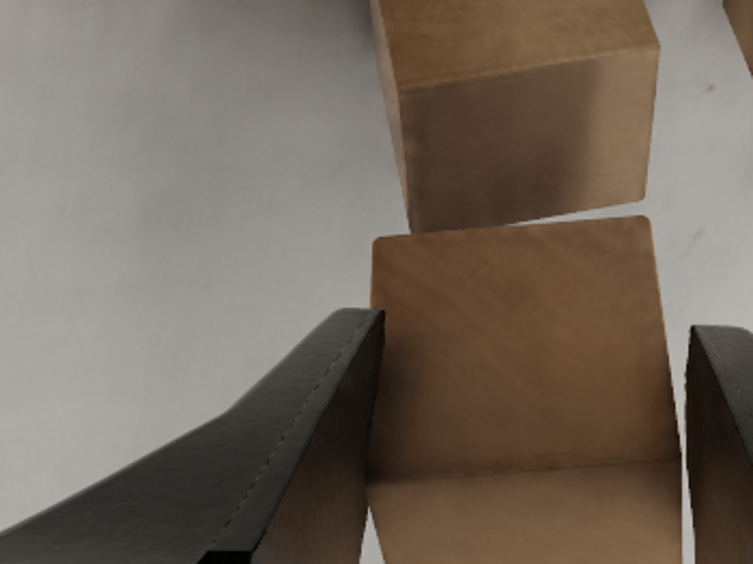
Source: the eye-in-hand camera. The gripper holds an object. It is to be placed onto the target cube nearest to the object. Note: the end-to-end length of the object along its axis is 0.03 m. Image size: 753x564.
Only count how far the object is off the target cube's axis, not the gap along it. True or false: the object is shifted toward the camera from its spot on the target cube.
False
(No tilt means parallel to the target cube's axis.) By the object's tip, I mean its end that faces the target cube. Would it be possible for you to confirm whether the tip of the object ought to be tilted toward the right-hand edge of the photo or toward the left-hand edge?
It ought to be tilted toward the left-hand edge.
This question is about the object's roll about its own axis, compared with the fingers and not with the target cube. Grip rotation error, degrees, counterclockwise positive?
+5°
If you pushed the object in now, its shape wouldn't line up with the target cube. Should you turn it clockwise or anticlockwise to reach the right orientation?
Turn it clockwise.
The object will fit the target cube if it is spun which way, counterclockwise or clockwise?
clockwise
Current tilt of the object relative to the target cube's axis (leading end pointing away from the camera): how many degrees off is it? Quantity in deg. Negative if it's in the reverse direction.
7
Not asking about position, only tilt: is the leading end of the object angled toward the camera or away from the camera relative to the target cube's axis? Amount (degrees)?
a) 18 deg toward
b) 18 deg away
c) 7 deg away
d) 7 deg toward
c
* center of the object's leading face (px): (520, 308)
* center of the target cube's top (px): (531, 150)
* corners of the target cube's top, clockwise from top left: (395, 89), (664, 46), (647, 203), (410, 245)
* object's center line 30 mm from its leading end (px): (533, 552)
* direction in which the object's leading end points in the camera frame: [-0.05, -0.67, 0.74]
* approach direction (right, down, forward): [-0.22, -0.73, 0.65]
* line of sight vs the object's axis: 52 deg
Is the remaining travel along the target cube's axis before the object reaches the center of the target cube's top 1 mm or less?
no
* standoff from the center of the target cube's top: 16.7 mm
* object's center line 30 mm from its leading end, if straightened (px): (583, 560)
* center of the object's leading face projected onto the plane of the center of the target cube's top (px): (492, 191)
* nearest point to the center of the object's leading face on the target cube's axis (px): (563, 268)
